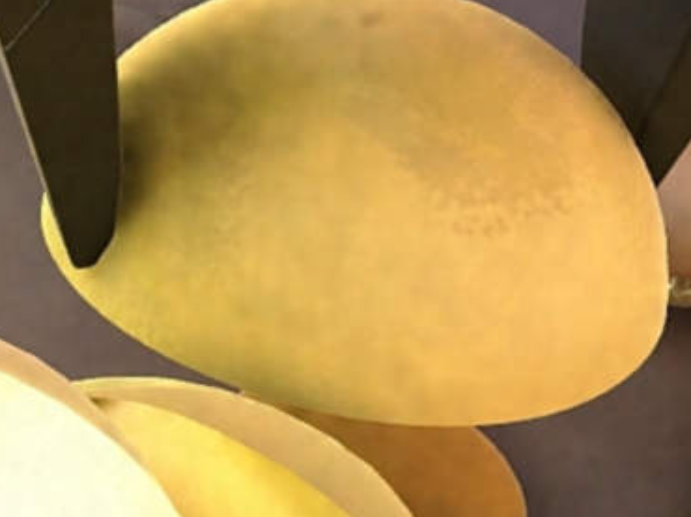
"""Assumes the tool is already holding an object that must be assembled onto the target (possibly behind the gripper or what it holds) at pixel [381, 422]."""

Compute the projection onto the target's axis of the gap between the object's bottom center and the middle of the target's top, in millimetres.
30.6 mm

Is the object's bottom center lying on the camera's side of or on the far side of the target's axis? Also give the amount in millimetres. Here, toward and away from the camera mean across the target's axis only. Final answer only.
Camera's side, 4.5 mm

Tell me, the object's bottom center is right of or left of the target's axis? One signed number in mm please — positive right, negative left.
-8.2

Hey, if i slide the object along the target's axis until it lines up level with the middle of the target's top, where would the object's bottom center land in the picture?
(308, 431)

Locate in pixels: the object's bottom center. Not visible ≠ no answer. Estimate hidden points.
(353, 250)

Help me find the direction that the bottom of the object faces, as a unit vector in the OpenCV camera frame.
[-0.12, 0.78, 0.61]

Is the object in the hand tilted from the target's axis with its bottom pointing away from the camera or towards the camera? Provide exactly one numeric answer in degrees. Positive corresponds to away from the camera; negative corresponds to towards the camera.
-7

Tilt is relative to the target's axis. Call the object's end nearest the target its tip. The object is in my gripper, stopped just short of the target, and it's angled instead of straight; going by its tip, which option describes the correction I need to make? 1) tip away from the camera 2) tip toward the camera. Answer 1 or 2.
1

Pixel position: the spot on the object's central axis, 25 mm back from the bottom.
(385, 59)

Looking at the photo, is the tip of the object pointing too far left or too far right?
It's pointing too far right.

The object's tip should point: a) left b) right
a

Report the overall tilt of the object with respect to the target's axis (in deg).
8°
